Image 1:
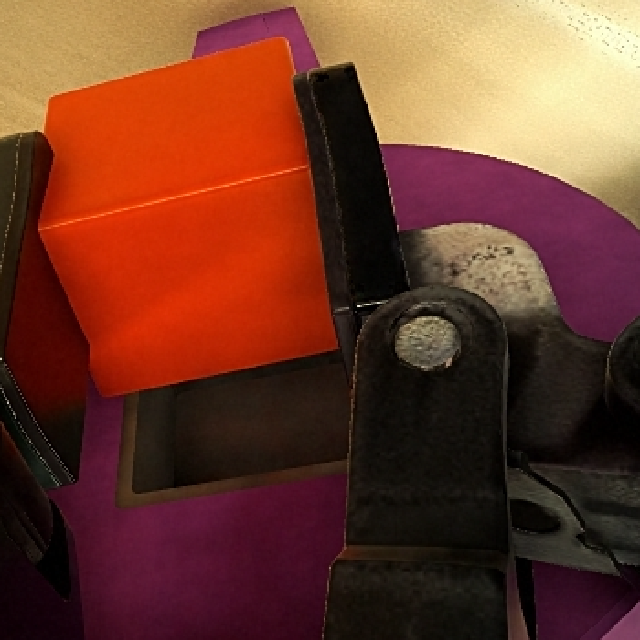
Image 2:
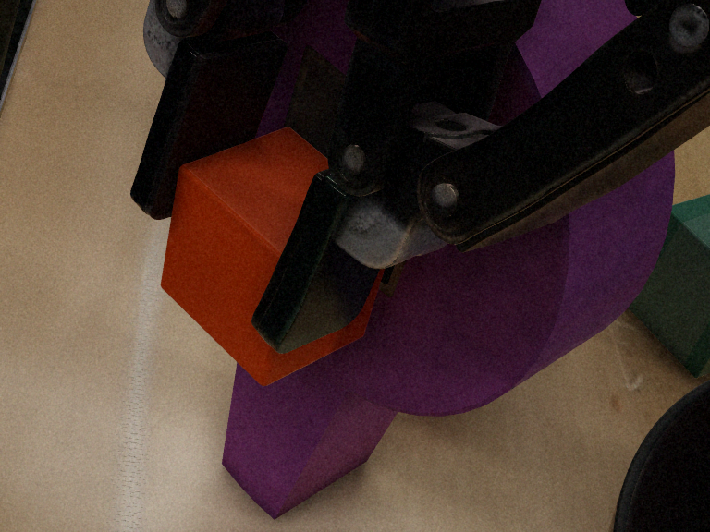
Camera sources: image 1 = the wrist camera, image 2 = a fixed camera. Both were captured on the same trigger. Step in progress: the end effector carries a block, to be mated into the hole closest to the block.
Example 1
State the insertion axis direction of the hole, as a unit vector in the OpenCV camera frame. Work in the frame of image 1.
[0.30, 0.75, 0.60]
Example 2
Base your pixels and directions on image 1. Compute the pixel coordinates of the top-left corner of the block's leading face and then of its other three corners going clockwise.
[108, 253], [324, 203], [358, 349], [100, 402]
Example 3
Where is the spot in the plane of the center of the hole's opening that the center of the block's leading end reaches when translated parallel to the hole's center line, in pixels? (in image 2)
[351, 220]
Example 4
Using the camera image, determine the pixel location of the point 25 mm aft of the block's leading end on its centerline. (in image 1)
[170, 141]
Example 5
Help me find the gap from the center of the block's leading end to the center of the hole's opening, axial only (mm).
7 mm
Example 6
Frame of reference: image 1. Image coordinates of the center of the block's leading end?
[220, 296]
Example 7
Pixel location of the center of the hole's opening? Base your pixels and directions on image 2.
[349, 173]
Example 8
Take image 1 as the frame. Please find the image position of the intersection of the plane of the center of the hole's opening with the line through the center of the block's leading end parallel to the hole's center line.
[232, 331]
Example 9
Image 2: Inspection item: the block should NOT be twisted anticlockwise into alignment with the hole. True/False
True
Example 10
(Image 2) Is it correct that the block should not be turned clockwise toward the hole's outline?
No
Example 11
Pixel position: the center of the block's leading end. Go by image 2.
[328, 231]
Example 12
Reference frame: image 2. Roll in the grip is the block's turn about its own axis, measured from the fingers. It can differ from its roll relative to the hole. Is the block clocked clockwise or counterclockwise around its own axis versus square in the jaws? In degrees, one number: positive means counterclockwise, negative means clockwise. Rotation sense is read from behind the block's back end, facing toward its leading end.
3
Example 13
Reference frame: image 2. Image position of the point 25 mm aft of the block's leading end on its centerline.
[231, 274]
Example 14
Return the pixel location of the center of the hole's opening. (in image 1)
[263, 373]
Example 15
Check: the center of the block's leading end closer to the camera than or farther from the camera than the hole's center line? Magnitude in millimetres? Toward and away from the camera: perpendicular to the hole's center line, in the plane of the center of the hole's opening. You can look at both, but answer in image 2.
Farther, 5 mm
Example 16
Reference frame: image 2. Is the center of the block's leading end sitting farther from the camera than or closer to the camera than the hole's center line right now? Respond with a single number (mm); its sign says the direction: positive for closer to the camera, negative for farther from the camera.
-5
